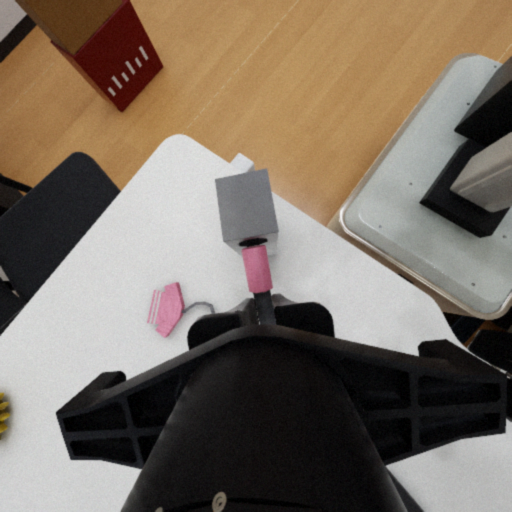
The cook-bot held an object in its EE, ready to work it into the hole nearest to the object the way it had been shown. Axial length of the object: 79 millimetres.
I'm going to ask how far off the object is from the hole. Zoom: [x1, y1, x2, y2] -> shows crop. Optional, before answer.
[170, 190, 330, 350]
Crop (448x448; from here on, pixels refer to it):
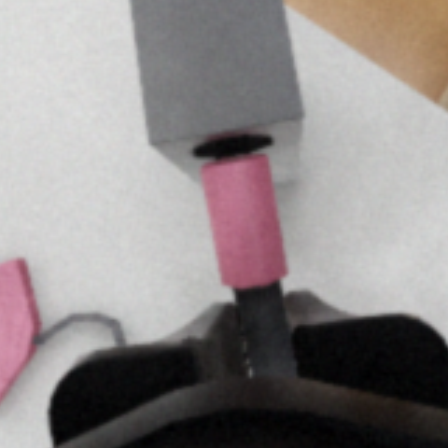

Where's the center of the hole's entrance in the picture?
(231, 147)

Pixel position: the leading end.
(233, 158)

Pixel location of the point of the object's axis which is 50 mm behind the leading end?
(265, 327)

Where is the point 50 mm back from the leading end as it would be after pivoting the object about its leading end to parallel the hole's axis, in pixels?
(263, 342)

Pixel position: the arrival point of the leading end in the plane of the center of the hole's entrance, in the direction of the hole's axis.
(231, 143)

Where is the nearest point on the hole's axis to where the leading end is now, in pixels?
(234, 162)

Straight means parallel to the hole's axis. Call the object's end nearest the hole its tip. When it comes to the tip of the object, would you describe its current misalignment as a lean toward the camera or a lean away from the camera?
Toward

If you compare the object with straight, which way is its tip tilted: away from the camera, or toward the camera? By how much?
Toward the camera, 16 degrees

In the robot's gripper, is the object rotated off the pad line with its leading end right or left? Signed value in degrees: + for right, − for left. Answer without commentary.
-1

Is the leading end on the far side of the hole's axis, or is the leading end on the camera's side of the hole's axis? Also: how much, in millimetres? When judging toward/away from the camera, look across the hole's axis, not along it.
Hard to tell from this view: somewhere between 12.0 mm to the camera's side and 3.0 mm to the far side. A closer look or another angle would help.

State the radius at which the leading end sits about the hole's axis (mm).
5.0 mm

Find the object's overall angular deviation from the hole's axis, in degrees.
16°
